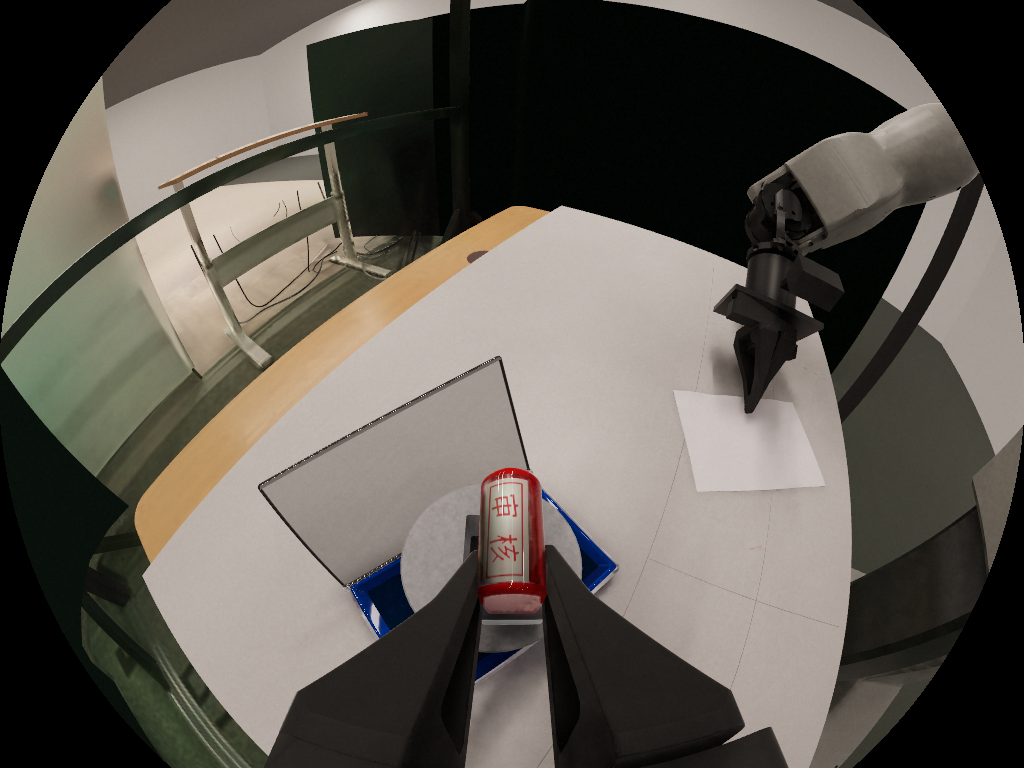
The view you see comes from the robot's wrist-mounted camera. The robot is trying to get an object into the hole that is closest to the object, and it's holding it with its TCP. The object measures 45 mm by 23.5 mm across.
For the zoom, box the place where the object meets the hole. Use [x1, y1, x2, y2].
[400, 440, 620, 660]
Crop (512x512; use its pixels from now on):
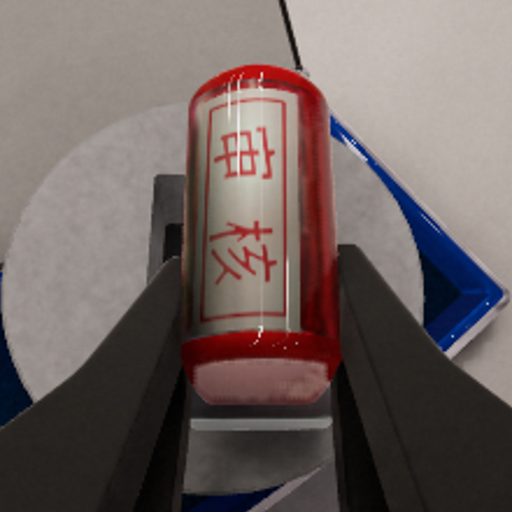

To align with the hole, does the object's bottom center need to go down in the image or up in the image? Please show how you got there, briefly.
Bottom at (258, 307), hole at (211, 286)
Gap along the axis ≈ 8.1 mm
Pushed straight in, it lands at (257, 316)
Its miss has a component of 29.7 px down in the image
Scale that way ≈ 5.04 px/mm
Offset = 29.7 / 5.04 = 5.9 mm
Answer: Up

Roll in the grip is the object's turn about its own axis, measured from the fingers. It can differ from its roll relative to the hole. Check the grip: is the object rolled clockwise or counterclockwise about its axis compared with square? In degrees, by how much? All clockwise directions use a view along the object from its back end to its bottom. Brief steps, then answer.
Across its bottom, its midline runs from (191, 307) to (325, 306)
Square in the fingers, that would run from (191, 305) to (326, 307)
So it's rolled about 1° counterclockwise
Answer: Counterclockwise, 1°

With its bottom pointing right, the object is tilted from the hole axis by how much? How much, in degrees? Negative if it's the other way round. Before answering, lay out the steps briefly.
Bottom at (258, 307)
50 mm back along its center line: (260, 208)
If it were straight, that would be at (273, 223)
The difference has a component of 12.8 px left
At about 8.22 px/mm, that's 12.8 / 8.22 = 1.6 mm
Its back end leans asin(1.6 / 50) = 2° that way, so its bottom points right
Answer: 2

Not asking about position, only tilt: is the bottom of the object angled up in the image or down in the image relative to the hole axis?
Down

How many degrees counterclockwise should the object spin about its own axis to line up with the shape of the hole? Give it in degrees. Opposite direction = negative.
-1
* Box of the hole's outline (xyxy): [138, 173, 277, 405]
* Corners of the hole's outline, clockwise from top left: (154, 173), (277, 177), (276, 405), (138, 400)
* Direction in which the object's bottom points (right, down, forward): [-0.01, 0.71, 0.71]
